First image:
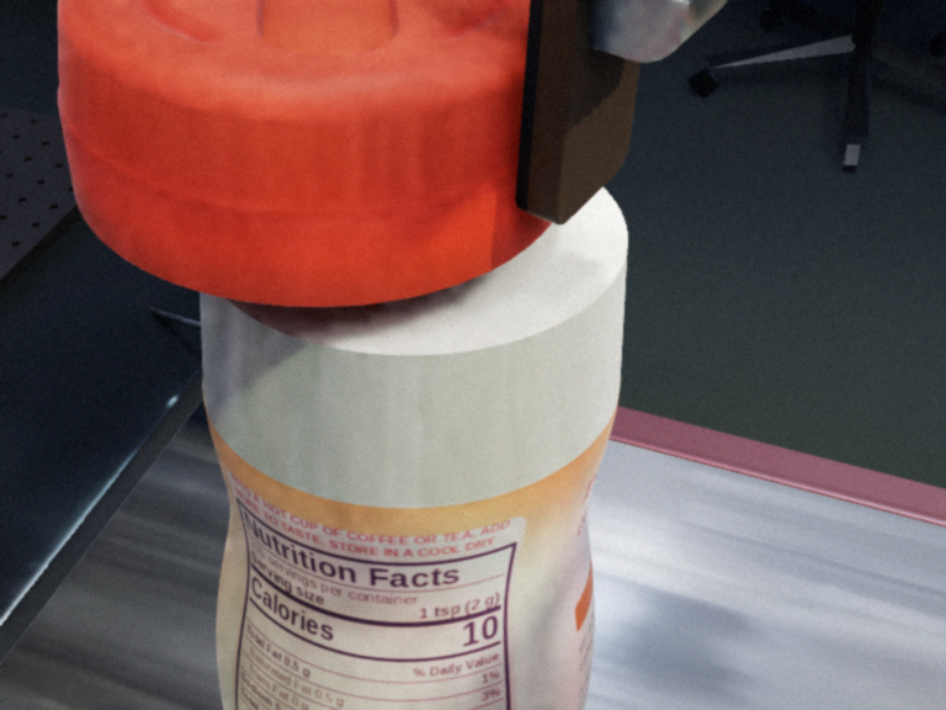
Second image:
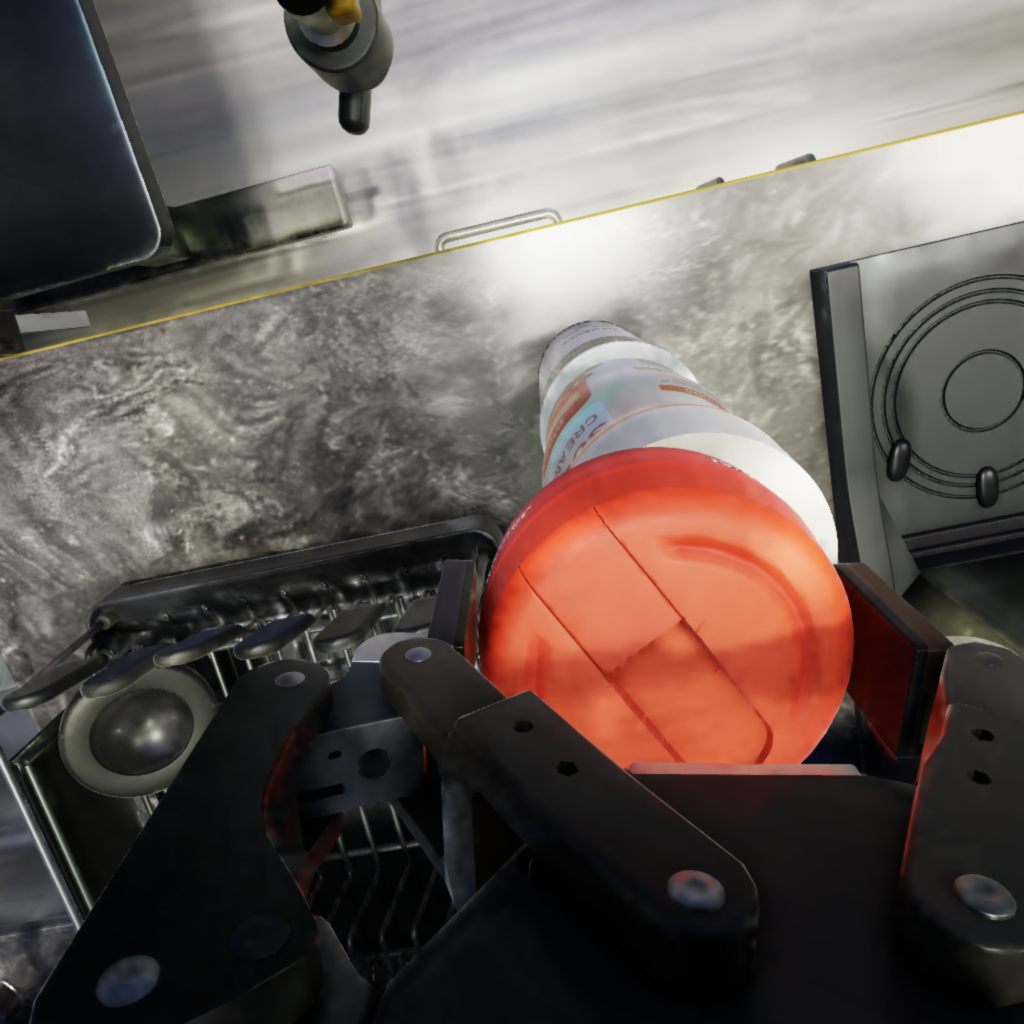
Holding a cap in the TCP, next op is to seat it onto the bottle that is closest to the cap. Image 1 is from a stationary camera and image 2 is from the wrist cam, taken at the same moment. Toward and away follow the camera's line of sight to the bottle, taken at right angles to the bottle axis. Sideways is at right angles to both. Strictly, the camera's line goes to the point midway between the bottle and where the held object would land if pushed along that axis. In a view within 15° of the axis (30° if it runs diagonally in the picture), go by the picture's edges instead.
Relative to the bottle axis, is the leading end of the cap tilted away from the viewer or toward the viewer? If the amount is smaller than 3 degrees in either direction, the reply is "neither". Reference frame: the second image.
neither
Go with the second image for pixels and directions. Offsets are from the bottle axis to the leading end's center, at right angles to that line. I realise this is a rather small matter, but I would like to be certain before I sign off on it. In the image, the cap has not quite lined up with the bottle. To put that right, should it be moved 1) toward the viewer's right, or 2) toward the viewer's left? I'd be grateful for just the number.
1
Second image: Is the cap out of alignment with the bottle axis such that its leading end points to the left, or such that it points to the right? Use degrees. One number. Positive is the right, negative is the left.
-1
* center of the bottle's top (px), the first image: (414, 225)
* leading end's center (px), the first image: (325, 168)
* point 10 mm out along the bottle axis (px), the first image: (416, 170)
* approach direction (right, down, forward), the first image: [-0.05, 0.79, 0.62]
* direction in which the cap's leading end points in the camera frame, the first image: [-0.06, 0.77, 0.63]
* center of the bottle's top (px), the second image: (696, 573)
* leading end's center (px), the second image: (643, 607)
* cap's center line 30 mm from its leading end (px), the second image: (669, 674)
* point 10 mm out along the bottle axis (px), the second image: (705, 589)
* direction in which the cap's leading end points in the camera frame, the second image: [0.00, -0.31, 0.95]
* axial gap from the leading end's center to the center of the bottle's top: 8.1 mm
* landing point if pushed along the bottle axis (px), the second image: (638, 592)
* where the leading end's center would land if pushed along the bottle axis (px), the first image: (326, 213)
